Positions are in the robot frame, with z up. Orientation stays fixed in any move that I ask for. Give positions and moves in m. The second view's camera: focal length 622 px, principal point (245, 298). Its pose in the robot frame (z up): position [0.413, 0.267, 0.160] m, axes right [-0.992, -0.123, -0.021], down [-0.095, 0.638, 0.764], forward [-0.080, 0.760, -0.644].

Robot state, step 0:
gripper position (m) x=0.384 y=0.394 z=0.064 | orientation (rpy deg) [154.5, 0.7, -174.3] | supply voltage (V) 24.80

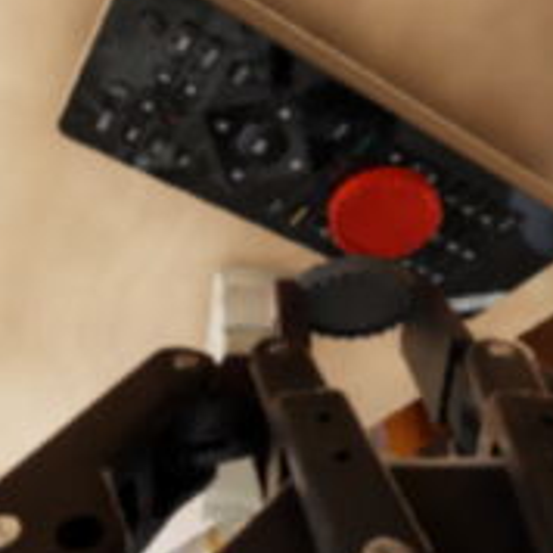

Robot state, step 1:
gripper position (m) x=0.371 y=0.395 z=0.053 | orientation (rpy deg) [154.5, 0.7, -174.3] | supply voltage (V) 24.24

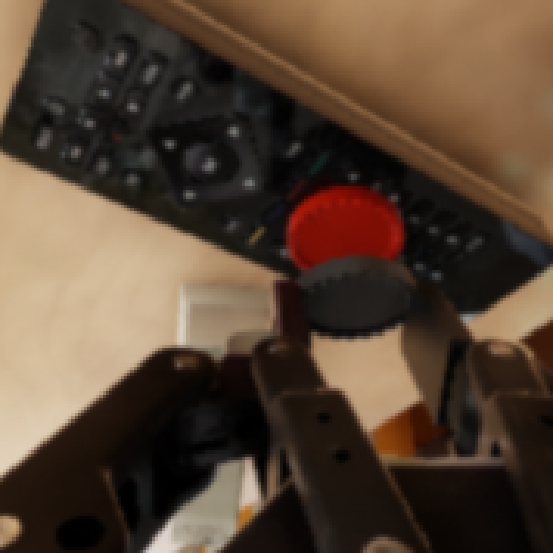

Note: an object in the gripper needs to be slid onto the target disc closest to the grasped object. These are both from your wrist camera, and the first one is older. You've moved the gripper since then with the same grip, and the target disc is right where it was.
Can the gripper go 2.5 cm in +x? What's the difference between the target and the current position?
x=0.025 y=0.000 z=0.000
